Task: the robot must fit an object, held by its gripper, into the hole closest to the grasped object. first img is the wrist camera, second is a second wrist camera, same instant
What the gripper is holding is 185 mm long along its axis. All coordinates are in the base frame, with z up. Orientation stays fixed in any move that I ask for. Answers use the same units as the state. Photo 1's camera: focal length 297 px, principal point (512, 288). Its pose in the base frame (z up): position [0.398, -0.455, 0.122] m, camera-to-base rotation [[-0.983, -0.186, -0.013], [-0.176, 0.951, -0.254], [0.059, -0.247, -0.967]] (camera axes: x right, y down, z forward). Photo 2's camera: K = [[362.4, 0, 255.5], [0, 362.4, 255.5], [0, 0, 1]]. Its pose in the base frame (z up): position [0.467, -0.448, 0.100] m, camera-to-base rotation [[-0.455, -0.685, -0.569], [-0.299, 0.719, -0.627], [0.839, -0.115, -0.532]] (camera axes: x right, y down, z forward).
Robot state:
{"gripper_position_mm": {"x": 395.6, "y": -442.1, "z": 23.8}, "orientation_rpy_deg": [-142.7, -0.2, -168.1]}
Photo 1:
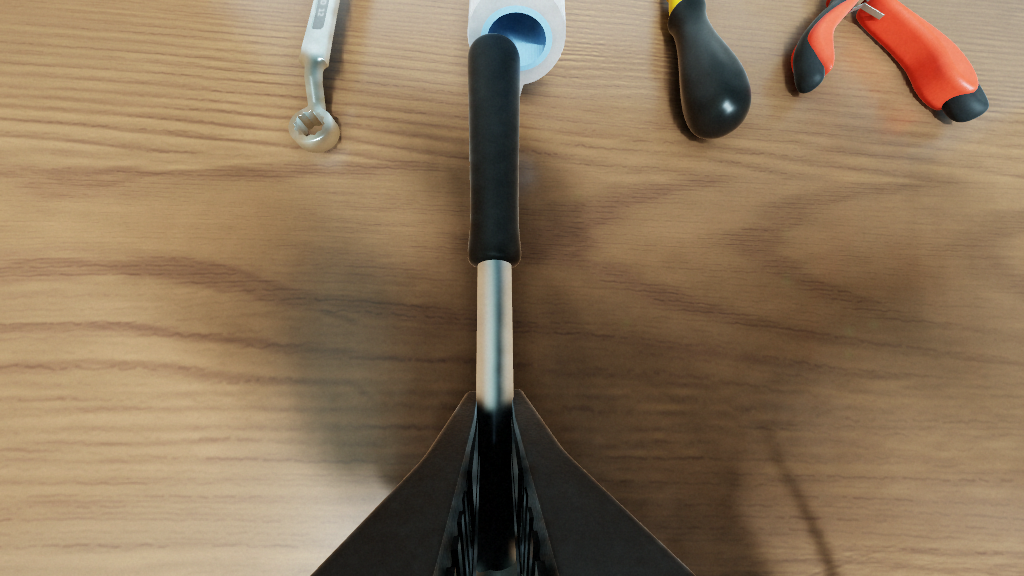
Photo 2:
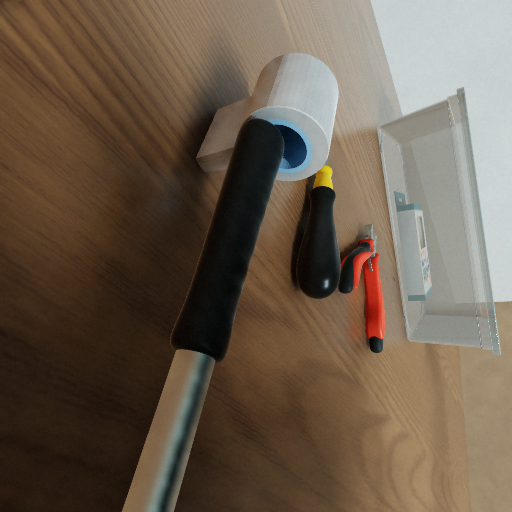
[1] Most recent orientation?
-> [-142.7, -0.2, -168.1]
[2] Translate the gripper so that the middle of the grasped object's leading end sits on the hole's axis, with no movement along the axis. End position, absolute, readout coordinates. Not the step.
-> {"x": 387.6, "y": -443.5, "z": 27.2}
